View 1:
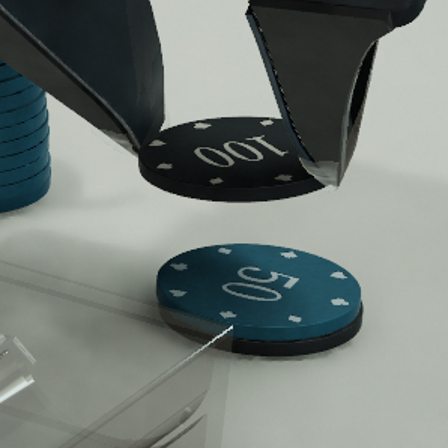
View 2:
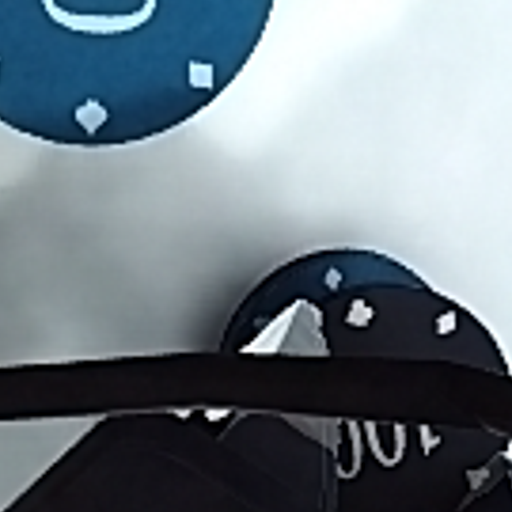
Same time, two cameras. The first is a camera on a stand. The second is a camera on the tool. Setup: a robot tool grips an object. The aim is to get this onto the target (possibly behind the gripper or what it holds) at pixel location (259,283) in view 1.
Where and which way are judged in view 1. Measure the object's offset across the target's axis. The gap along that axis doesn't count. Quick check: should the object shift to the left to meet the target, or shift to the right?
It should shift to the right.
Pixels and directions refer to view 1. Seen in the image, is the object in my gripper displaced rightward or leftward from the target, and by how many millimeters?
Leftward, 4.9 mm
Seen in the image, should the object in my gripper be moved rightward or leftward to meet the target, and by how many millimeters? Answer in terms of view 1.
Rightward, 4.9 mm
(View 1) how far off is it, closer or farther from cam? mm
farther, 1.2 mm
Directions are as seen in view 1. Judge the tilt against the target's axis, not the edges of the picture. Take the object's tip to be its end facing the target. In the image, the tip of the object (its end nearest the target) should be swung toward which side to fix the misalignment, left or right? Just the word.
left
